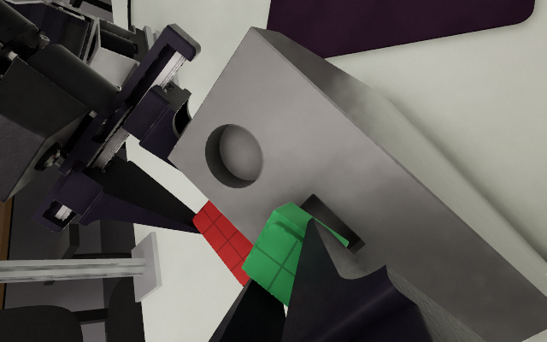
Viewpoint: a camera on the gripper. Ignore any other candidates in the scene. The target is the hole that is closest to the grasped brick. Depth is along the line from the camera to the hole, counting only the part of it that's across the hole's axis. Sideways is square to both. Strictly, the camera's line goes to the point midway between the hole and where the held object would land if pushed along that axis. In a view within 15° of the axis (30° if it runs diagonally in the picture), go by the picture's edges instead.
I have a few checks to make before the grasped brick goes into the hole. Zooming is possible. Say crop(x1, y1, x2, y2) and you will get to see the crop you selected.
crop(230, 142, 430, 342)
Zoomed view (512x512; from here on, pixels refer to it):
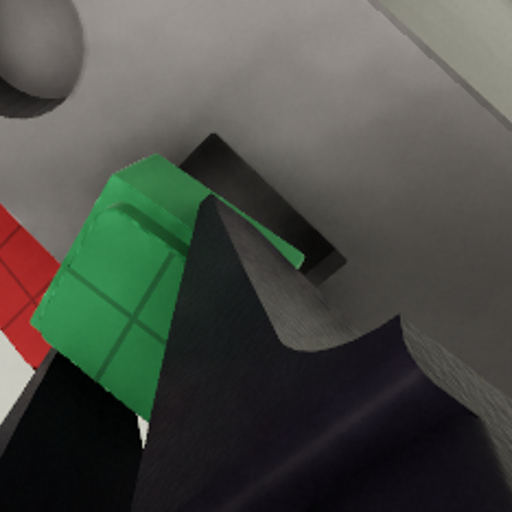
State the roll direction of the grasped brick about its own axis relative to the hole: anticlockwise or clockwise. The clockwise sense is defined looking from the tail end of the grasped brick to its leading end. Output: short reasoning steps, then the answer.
Across its leading end, its midline runs from (114, 221) to (259, 327)
Matched to the hole, that would run from (126, 206) to (246, 342)
So it's rolled about 14° anticlockwise
So: anticlockwise
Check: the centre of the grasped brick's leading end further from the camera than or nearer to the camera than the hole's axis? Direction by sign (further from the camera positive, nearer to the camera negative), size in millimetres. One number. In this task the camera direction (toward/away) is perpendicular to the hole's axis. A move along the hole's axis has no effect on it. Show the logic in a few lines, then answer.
Leading end at (185, 273), hole at (221, 248)
Gap along the axis ≈ 14.2 mm
Pushed straight in, it lands at (208, 239)
Its miss has a component of 0.6 px nearer to the camera
Scale that way ≈ 4.46 px/mm
Offset = 0.6 / 4.46 = 0.1 mm
So: -0.1
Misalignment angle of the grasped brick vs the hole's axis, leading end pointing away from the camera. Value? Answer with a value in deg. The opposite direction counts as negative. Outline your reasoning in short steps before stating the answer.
If it were straight, the grasped brick would be seen about 34° from end-on
It's seen about 26° from end-on
Its tail end leans 34 - 26 = 8° nearer to the camera, so its leading end points further from the camera
So: 8
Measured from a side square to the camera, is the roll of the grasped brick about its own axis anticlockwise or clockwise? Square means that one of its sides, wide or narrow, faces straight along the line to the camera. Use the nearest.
anticlockwise
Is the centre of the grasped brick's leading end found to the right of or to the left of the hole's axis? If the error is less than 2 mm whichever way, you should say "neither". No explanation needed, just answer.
left
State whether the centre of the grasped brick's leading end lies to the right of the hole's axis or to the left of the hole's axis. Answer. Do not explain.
left
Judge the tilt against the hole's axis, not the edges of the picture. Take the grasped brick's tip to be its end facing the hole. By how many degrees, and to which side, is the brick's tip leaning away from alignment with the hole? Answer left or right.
6 degrees, right
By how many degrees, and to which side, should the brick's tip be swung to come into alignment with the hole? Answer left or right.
6 degrees, left
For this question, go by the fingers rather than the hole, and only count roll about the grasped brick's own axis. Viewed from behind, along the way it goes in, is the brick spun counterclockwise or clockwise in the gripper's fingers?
counterclockwise
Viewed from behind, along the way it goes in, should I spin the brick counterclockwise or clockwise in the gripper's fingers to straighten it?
clockwise
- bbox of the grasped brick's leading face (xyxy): [76, 151, 306, 394]
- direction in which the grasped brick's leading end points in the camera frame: [0.41, -0.09, 0.91]
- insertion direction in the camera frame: [0.40, -0.27, 0.88]
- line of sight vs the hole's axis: 31 degrees
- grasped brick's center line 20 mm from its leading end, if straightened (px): (144, 330)
